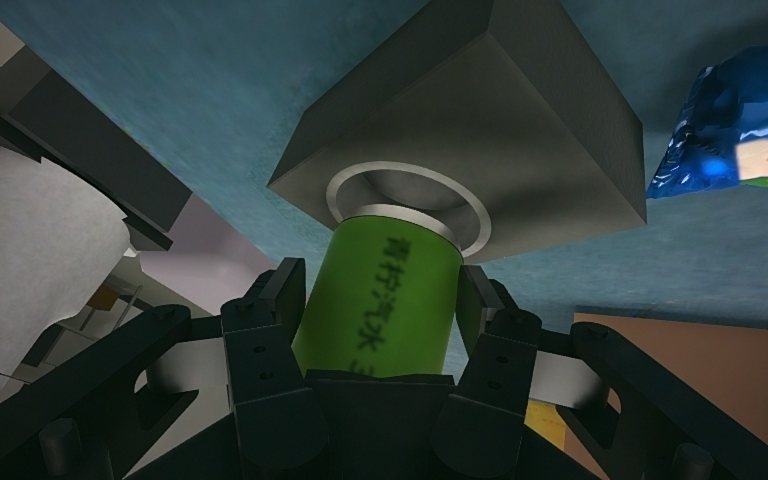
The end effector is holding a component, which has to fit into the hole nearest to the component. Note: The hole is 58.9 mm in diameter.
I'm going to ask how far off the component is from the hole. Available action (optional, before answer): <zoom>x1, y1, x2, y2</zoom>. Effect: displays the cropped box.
<zoom>190, 70, 550, 430</zoom>
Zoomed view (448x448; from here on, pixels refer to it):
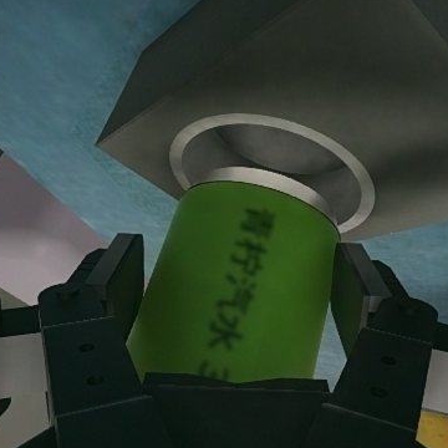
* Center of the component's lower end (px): (264, 207)
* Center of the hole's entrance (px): (268, 185)
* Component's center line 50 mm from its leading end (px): (222, 352)
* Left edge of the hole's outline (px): (181, 160)
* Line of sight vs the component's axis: 63.6°
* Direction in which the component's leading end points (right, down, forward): [0.27, -0.86, 0.43]
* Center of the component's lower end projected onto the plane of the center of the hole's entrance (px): (265, 201)
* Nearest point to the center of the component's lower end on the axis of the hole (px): (267, 191)
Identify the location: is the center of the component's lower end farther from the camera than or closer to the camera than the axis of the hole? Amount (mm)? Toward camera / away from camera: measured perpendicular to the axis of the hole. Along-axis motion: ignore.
Farther, 10.4 mm
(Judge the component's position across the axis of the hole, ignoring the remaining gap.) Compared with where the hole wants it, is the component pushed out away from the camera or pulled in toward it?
Pushed out
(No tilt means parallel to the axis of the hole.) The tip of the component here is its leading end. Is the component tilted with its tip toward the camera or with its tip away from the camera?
It's tilted 3.5° with its tip toward the camera.
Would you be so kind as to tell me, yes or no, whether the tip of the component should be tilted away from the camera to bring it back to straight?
Yes
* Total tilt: 3.5°
